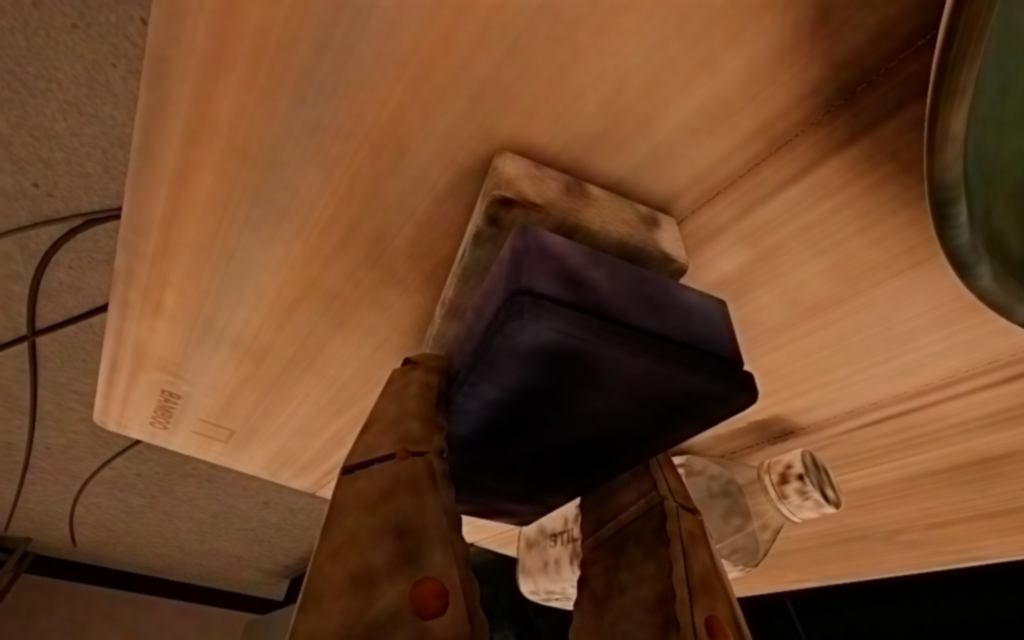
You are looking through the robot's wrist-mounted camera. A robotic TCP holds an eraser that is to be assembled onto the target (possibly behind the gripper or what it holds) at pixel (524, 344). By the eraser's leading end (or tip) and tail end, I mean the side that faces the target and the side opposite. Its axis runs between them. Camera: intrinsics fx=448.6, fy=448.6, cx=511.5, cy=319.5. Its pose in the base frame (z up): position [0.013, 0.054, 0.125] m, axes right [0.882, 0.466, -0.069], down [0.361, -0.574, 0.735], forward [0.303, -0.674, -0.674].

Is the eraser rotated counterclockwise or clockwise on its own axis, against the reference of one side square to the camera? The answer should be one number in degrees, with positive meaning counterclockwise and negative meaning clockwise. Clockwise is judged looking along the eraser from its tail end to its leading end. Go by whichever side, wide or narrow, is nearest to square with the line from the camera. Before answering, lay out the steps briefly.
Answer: Across its leading end, its midline runs from [441, 357] to [599, 403]
Square to the camera, that would run from [439, 374] to [610, 388]
So it's rolled about 22° clockwise
=> -22

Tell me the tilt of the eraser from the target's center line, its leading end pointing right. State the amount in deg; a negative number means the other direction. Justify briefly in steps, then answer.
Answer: Leading end at [524, 381]
20 mm back along its center line: [520, 436]
If it were straight, that would be at [521, 434]
The difference has a component of 0.7 px left
At about 3.19 px/mm, that's 0.7 / 3.19 = 0.2 mm
Its tail end leans asin(0.2 / 20) = 1° that way, so its leading end points right
=> 1

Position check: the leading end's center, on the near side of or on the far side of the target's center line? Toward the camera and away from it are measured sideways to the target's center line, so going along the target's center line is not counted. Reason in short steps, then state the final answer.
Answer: Leading end at [524, 381], target at [524, 344]
Gap along the axis ≈ 12.6 mm
Pushed straight on, it lands at [526, 352]
Its miss has a component of 8.3 px to the far side
Scale that way ≈ 1.76 px/mm
Offset = 8.3 / 1.76 = 4.7 mm
=> Far side

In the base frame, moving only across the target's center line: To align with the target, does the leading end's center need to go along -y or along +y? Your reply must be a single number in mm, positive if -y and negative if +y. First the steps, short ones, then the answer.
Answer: Move right ≈ -0.7 mm, along [0.89, 0.45, 0.00]
Move to the far side ≈ -4.7 mm, along [0.45, -0.89, 0.00]
y: -0.7 × 0.45 + -4.7 × -0.89 = 3.9 mm
=> -3.9

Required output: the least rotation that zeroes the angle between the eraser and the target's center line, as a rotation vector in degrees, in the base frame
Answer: [-3, -1, 0]

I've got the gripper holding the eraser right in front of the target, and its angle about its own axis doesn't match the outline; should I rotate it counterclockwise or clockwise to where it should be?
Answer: Rotate it 2° counterclockwise.

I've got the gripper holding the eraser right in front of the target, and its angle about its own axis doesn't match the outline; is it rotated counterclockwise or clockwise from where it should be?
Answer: It's rotated 2° clockwise from where it should be.

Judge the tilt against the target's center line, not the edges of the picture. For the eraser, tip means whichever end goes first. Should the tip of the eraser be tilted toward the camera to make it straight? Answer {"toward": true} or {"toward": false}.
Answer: {"toward": false}

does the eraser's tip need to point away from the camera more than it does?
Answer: yes

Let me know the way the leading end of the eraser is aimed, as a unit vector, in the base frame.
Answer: [-0.02, 0.06, -1.00]

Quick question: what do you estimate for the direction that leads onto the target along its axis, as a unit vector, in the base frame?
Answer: [0.00, 0.00, -1.00]
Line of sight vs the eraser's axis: 59 degrees
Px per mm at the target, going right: 2.8
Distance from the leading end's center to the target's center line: 4.8 mm
